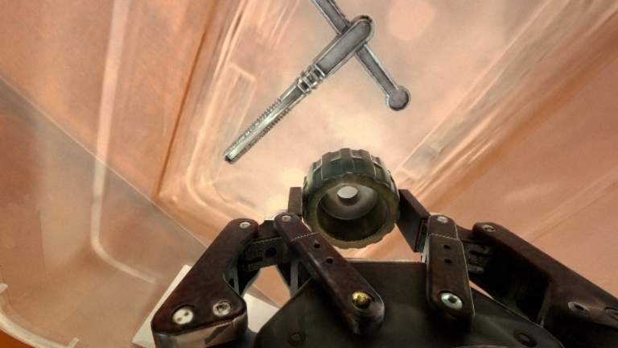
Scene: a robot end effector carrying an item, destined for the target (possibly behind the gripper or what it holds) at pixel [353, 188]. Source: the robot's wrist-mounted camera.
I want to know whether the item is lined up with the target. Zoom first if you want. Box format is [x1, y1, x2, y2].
[270, 120, 400, 250]
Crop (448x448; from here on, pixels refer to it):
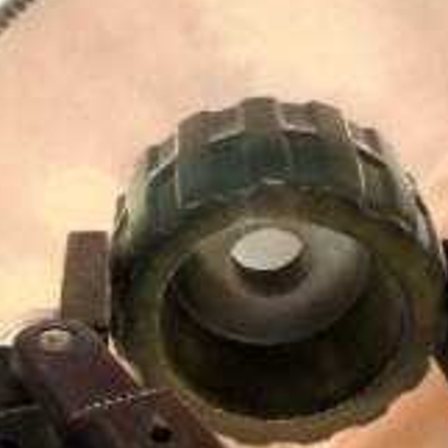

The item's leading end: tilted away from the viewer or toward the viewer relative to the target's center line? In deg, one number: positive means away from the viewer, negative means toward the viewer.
1

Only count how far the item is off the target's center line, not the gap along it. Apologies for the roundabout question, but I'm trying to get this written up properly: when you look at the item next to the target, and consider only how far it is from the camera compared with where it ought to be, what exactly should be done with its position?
Move it farther from the camera

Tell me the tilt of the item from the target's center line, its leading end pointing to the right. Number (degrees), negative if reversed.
-1
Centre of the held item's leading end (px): [264, 235]
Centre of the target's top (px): [288, 236]
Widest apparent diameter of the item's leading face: 309 px
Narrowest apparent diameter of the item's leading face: 261 px
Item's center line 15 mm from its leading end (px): [271, 278]
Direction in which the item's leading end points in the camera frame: [0.05, -0.48, 0.88]
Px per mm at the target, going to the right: 5.1
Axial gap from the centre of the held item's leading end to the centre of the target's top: 1.2 mm
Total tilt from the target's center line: 1°
